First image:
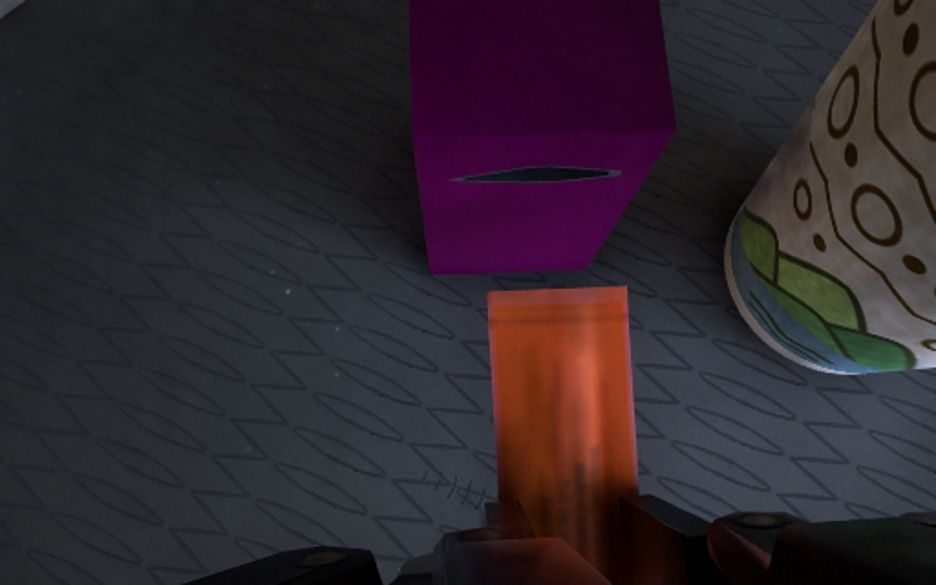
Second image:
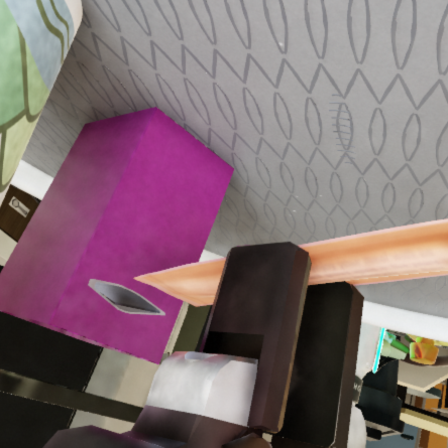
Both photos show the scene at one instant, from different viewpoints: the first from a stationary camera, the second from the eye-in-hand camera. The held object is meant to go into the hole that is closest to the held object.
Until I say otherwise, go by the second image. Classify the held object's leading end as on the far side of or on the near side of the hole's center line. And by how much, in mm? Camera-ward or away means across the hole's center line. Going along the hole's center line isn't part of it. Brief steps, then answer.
The second image: leading end at (166, 292), hole at (128, 301)
The first image: leading end at (556, 288), hole at (535, 174)
Let g be the gap along the axis, d the offset away from the second image's camera, and s the offset downward in the second image
s ≈ -4.6 mm
In the second image it looks 10.1 mm out along the axis: 0.56 g + 0.83 d + 0.02 s = 10.1
In the first image it looks 21.2 mm out along the axis: 0.91 g + 0.03 d - 0.41 s = 21.2
Solving: g = 21.3 mm, d = -2.1 mm
Answer: near side, 2.1 mm

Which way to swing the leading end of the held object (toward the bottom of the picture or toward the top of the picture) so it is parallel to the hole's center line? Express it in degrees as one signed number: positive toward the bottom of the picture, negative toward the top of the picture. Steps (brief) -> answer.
Leading end at (166, 292)
50 mm back along its center line: (300, 272)
If it were straight, that would be at (293, 312)
The difference has a component of 40.5 px toward the top of the picture
At about 4.2 px/mm, that's 40.5 / 4.2 = 9.6 mm
Its rear end leans asin(9.6 / 50) = 11° that way, so its leading end points toward the bottom of the picture
Answer: -11

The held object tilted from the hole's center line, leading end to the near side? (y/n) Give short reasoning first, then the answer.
If it were straight, the held object would be seen about 38° from end-on
It's seen about 41° from end-on
Its rear end leans 41 - 38 = 3° to the far side, so its leading end points to the near side
Answer: yes

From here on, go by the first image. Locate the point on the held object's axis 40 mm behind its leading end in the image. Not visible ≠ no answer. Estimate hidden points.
(568, 506)

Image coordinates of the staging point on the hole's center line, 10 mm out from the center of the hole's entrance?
(539, 224)

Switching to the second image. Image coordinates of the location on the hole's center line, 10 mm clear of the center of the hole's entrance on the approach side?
(146, 304)

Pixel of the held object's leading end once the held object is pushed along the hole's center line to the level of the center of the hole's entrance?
(126, 286)

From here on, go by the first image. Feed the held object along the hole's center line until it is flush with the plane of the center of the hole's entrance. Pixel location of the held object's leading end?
(548, 183)

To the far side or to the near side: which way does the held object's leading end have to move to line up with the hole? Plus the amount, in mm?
near side, 4.5 mm

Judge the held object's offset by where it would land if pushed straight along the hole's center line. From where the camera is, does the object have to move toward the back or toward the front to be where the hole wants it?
front

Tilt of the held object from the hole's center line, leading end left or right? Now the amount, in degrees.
right, 2 degrees

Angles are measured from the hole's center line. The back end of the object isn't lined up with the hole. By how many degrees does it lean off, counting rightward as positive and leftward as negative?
-2°
